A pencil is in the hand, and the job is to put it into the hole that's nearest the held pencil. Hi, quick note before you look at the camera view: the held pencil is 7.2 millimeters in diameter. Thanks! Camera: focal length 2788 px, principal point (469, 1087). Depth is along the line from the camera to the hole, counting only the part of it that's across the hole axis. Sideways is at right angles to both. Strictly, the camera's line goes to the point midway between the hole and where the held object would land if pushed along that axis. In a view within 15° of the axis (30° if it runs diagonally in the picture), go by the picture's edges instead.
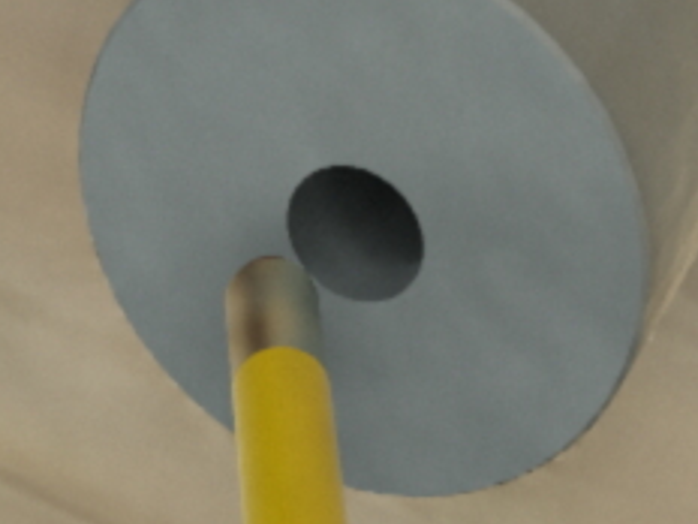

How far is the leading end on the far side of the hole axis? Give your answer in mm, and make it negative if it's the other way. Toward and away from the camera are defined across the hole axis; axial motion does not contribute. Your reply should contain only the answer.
-1

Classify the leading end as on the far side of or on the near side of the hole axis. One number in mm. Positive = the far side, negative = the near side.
-1

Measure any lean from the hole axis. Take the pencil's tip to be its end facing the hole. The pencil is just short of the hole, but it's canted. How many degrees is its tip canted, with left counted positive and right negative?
+20°

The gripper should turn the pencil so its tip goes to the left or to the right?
So the tip goes to the right.

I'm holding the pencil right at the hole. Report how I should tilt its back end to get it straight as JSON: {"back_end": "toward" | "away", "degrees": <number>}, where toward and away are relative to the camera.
{"back_end": "away", "degrees": 16}

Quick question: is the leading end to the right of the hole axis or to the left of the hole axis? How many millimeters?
left, 3 mm

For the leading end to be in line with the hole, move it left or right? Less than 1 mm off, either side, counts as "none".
right

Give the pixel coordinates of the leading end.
(270, 287)

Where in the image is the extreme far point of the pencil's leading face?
(250, 319)

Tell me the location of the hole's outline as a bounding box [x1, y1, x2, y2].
[287, 165, 423, 301]

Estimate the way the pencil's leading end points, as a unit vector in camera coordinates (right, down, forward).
[-0.10, -0.70, 0.70]

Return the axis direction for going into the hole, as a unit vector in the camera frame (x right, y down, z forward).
[0.33, -0.67, 0.66]

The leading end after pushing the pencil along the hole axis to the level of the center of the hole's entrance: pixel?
(332, 208)

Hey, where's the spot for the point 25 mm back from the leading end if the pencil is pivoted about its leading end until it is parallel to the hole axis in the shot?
(137, 457)

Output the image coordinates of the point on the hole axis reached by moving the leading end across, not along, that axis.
(293, 315)

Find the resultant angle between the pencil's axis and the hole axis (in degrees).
25 degrees
